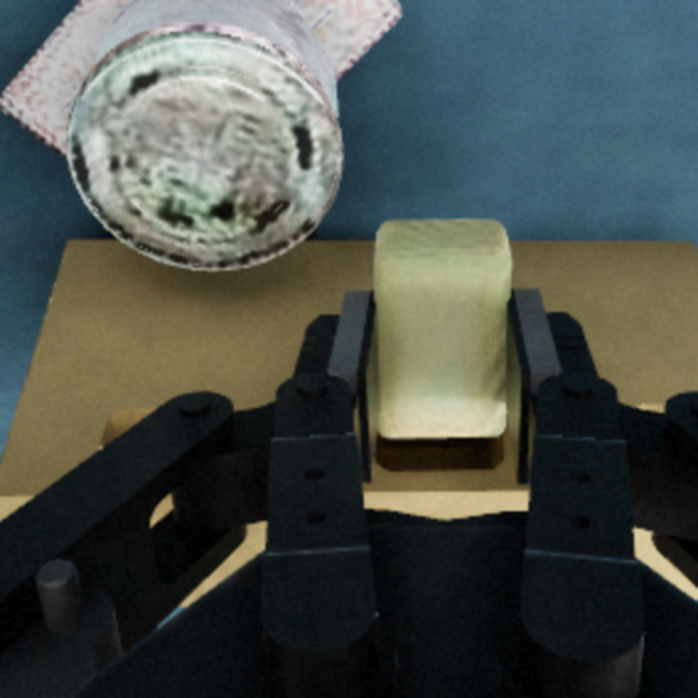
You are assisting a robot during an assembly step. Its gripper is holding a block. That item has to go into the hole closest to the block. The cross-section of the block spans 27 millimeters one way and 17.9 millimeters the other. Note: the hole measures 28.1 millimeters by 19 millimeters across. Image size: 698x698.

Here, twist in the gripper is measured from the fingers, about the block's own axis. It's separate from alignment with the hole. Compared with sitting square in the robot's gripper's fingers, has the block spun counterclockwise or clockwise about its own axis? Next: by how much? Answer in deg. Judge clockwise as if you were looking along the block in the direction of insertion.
Counterclockwise, 1.3°
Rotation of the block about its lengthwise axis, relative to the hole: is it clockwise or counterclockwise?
Clockwise
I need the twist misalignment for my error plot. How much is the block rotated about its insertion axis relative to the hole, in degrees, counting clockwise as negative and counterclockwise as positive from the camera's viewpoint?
-6.7°
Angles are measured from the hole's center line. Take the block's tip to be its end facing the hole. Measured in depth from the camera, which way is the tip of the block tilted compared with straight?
Toward the camera
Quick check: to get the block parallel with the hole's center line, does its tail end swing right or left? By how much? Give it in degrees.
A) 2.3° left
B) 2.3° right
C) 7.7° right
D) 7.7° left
C
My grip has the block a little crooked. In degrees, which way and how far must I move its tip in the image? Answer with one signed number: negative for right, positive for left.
7.7°
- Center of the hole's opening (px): [438, 437]
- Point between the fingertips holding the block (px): [441, 347]
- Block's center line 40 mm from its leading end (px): [440, 243]
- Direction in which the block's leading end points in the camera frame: [0.05, 0.92, 0.38]
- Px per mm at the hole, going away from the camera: 3.4
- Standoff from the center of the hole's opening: 4 mm
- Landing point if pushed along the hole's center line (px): [440, 437]
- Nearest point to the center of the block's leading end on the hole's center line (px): [440, 424]
